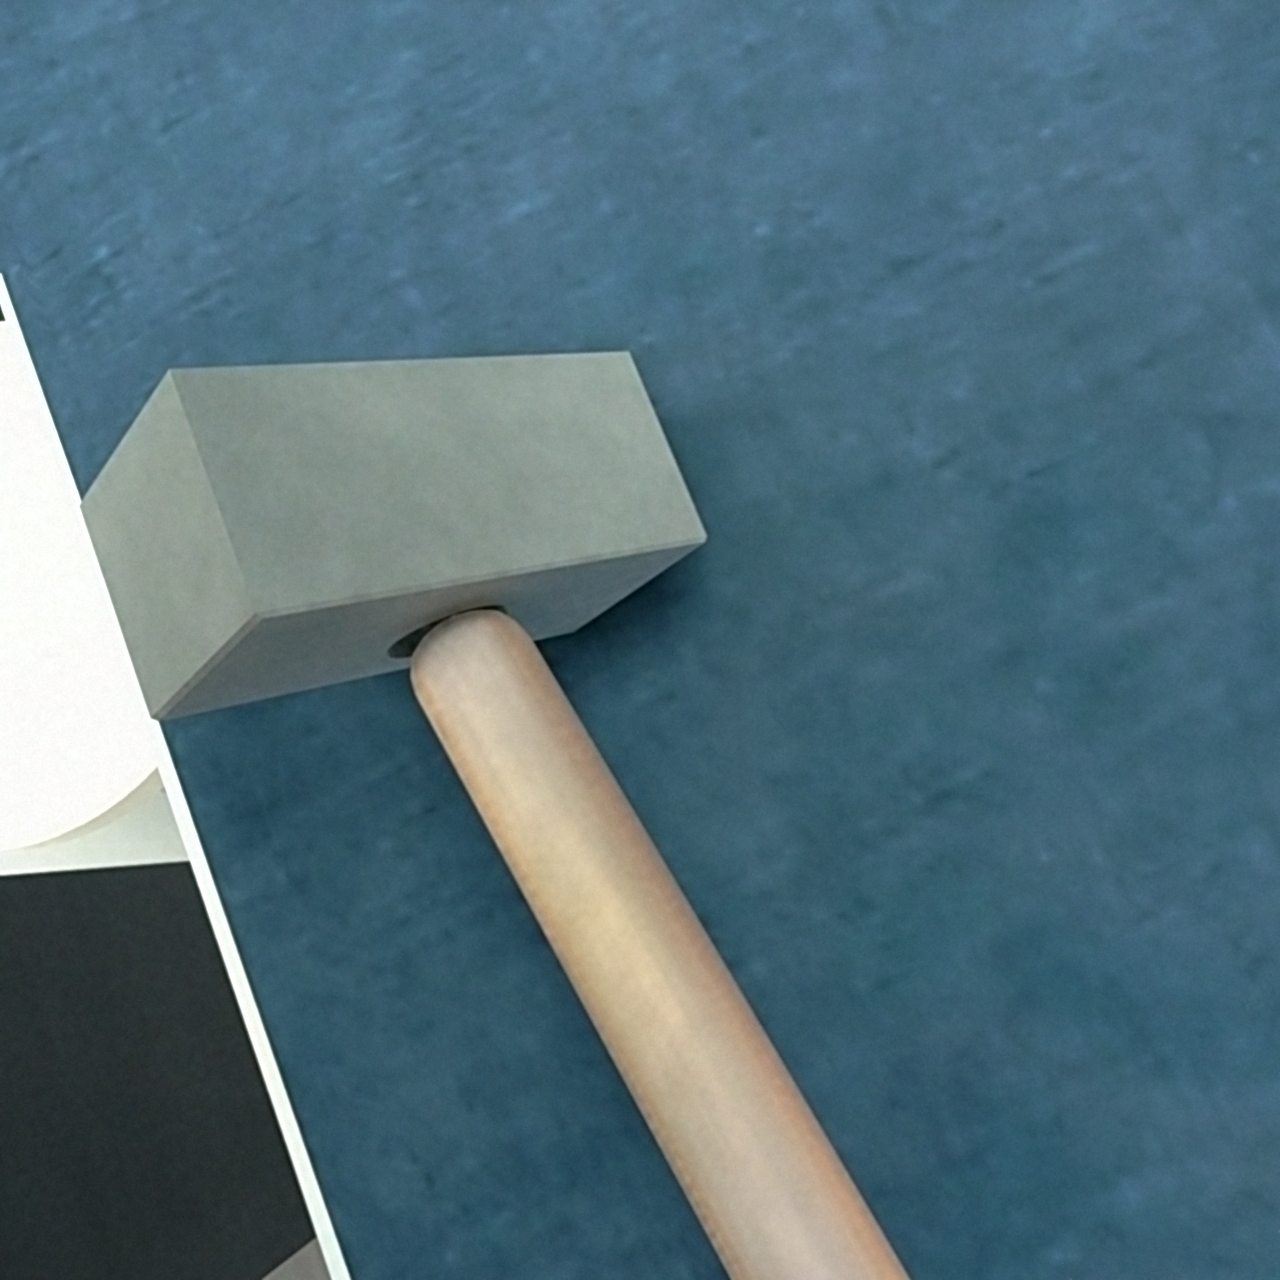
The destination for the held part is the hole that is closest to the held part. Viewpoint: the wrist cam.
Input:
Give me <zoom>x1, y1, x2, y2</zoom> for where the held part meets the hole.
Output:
<zoom>200, 420, 830, 1050</zoom>
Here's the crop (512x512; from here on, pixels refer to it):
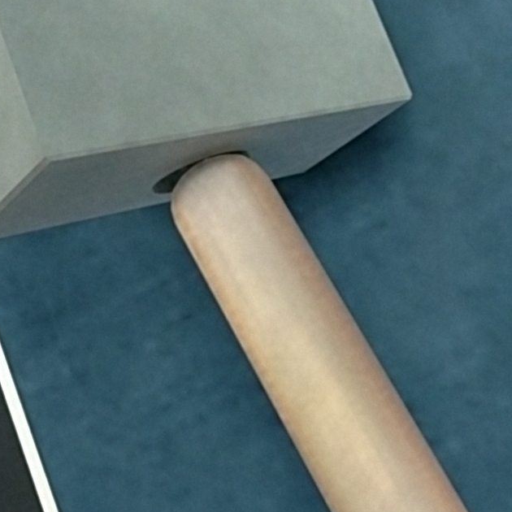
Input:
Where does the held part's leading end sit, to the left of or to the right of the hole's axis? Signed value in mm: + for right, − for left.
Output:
0.6
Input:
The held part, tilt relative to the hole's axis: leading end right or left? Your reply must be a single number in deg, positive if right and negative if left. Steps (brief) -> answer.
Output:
Leading end at (206, 173)
30 mm back along its center line: (302, 348)
If it were straight, that would be at (280, 367)
The difference has a component of 26.5 px right
At about 7.31 px/mm, that's 26.5 / 7.31 = 3.6 mm
Its back end leans asin(3.6 / 30) = 7° that way, so its leading end points left
Answer: -7
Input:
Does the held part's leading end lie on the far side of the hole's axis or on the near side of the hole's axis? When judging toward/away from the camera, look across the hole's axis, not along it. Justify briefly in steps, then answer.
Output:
Leading end at (206, 173), hole at (201, 172)
Gap along the axis ≈ 1.4 mm
Pushed straight in, it lands at (203, 164)
Its miss has a component of 7.0 px to the near side
Scale that way ≈ 1.56 px/mm
Offset = 7.0 / 1.56 = 4.5 mm
Answer: Near side
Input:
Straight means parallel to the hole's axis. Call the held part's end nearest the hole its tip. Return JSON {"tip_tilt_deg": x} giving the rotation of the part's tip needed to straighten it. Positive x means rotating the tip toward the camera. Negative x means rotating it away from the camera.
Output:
{"tip_tilt_deg": 13}
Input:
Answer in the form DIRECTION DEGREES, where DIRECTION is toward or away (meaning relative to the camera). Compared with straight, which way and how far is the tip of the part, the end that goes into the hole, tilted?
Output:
away 13
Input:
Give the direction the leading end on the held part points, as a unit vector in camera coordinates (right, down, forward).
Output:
[-0.48, -0.79, 0.38]
